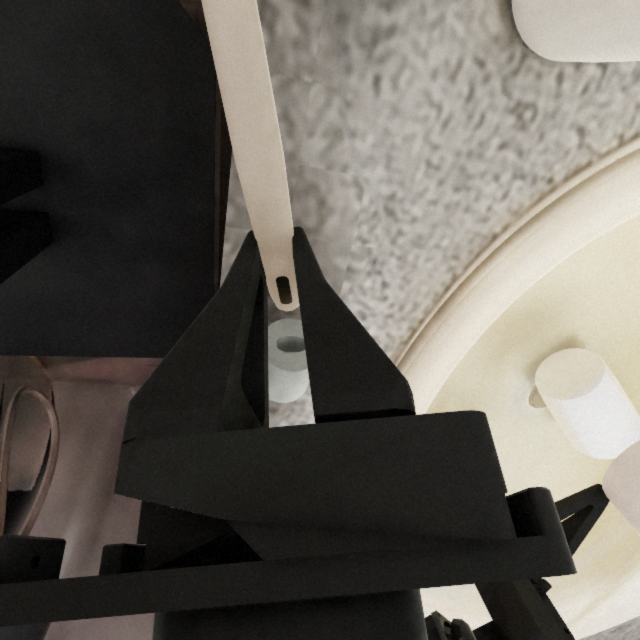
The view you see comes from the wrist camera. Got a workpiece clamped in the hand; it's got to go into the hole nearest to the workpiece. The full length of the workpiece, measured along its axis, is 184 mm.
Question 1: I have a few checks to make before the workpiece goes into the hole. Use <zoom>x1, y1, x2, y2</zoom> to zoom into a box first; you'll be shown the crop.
<zoom>220, 230, 380, 390</zoom>
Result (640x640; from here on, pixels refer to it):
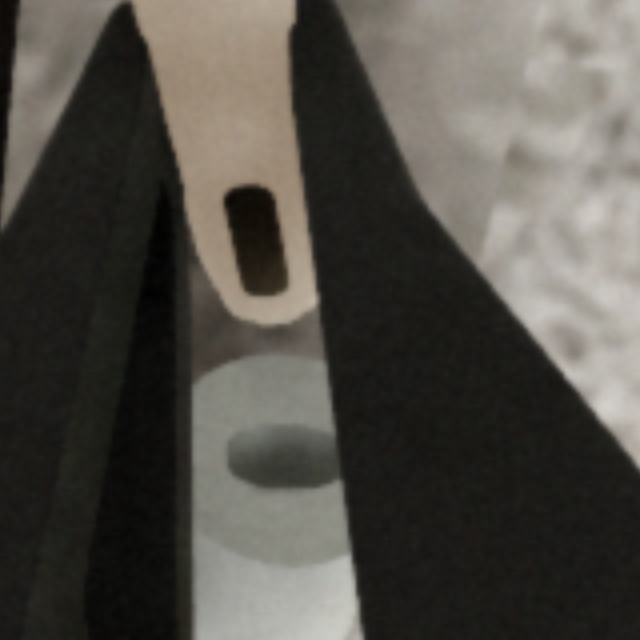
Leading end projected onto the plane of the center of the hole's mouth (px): (246, 434)
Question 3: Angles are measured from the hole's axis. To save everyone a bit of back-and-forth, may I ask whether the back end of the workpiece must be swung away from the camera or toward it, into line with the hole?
Away
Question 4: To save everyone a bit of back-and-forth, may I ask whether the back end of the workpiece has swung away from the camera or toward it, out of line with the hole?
Toward
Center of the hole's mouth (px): (286, 456)
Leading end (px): (275, 312)
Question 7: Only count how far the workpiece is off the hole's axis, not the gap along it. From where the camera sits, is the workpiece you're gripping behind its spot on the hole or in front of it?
Behind
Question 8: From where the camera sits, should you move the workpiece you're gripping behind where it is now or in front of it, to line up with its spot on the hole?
In front
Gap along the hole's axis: 25 mm
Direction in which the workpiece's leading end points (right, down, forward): [0.04, 0.51, 0.86]
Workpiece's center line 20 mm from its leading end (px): (252, 194)
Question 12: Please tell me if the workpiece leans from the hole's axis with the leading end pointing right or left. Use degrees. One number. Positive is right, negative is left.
12.8
